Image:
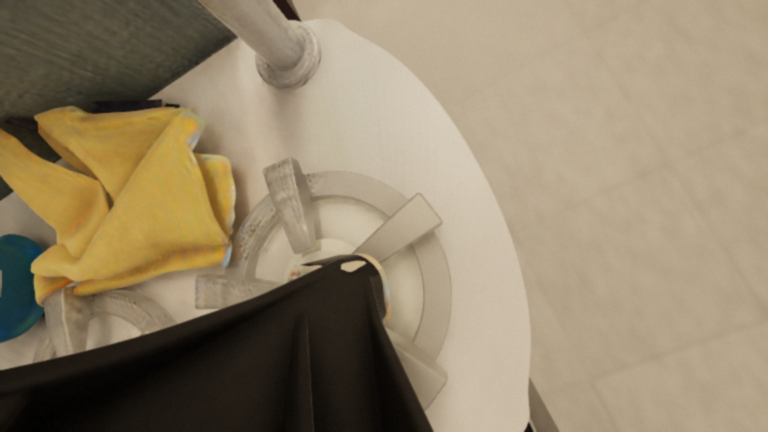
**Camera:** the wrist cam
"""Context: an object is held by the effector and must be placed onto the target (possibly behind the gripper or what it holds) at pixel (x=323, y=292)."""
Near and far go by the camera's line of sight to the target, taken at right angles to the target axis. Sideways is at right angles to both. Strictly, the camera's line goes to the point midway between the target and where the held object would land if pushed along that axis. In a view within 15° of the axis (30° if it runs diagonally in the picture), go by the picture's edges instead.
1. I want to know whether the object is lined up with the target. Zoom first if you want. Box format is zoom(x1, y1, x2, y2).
zoom(250, 130, 540, 420)
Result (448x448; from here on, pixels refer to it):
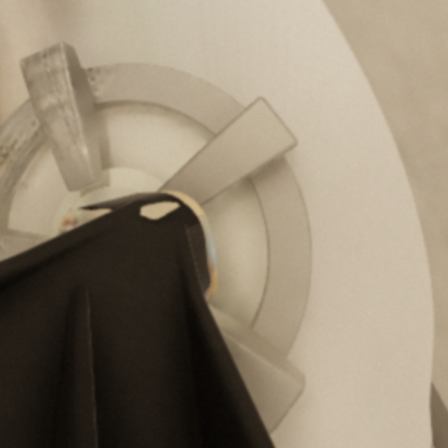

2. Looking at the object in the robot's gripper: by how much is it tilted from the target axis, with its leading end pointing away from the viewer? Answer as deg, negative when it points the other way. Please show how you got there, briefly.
If it were straight, the object would be seen about 19° from end-on
It's seen about 47° from end-on
Its rear end leans 47 - 19 = 28° away from the viewer, so its leading end points toward the viewer
=> -28

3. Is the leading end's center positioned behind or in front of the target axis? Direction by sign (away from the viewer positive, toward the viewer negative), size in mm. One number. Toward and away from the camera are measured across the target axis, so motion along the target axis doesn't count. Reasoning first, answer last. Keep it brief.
Leading end at [175, 245], target at [114, 250]
Gap along the axis ≈ 25.2 mm
Pushed straight on, it lands at [198, 231]
Its miss has a component of 84.3 px toward the viewer
Scale that way ≈ 2.88 px/mm
Offset = 84.3 / 2.88 = 29.3 mm
=> -29.3
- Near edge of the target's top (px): [169, 222]
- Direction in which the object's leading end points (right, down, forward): [0.60, -0.16, 0.78]
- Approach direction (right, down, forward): [0.22, 0.06, 0.97]
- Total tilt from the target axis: 28°
